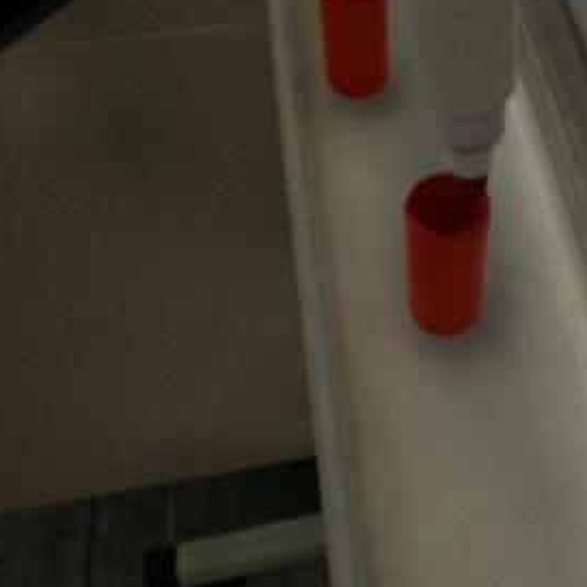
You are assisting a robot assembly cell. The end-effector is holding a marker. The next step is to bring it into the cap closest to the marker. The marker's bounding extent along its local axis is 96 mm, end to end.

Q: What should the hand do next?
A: Move the marker 3.0 mm left and 3.1 mm away from the camera. Then push it straight in.
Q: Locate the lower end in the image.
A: (472, 203)
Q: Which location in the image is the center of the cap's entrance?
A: (447, 203)
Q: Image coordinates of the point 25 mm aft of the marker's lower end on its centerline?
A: (465, 49)
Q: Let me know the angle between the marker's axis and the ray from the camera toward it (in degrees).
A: 39.9°
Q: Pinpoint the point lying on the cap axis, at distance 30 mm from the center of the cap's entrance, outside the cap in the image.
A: (442, 22)
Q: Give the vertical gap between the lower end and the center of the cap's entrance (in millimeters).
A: 3.7 mm
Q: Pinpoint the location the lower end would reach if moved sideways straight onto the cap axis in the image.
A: (446, 184)
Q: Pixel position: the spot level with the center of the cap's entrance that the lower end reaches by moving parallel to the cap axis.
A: (472, 222)
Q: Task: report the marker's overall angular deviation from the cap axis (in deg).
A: 1.2°
